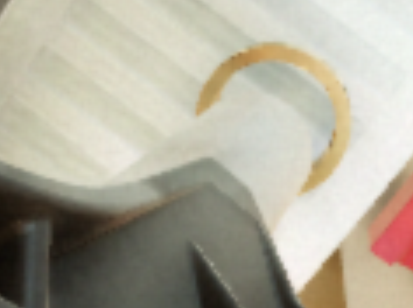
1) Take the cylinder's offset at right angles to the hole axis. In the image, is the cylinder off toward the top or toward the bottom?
Bottom
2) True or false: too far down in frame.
True
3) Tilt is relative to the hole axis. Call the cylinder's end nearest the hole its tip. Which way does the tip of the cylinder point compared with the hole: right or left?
Right
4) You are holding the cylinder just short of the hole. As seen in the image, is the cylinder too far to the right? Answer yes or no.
No
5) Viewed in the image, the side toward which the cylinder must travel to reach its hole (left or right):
Right
